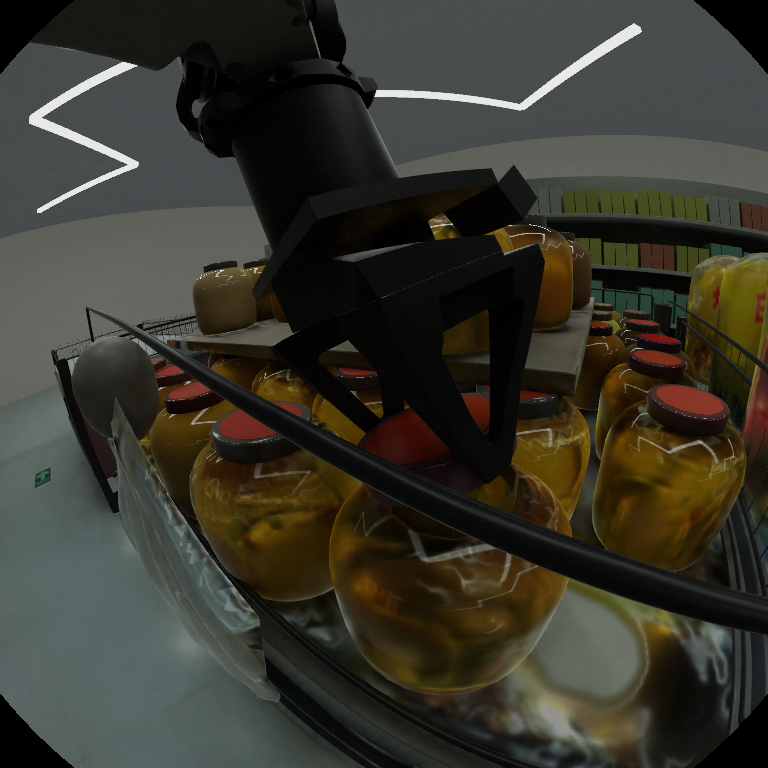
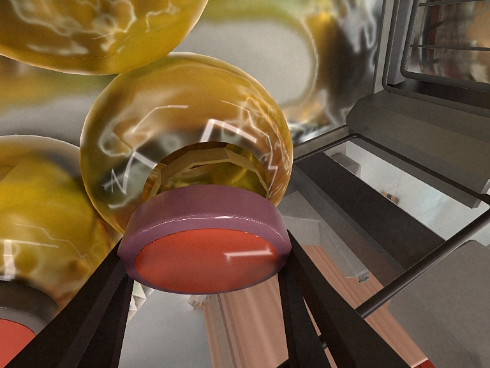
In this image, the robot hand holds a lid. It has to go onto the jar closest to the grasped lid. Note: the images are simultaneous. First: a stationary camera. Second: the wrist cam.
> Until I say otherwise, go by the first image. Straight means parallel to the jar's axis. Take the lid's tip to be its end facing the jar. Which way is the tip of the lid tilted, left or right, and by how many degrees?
Right, 15.8 degrees

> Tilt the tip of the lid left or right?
Left

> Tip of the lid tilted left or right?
Right

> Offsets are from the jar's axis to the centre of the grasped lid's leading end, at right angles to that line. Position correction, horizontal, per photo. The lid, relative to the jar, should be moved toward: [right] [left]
Right

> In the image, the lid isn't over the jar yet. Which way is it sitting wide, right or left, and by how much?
Left, 6.6 mm

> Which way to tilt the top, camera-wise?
Toward the camera.
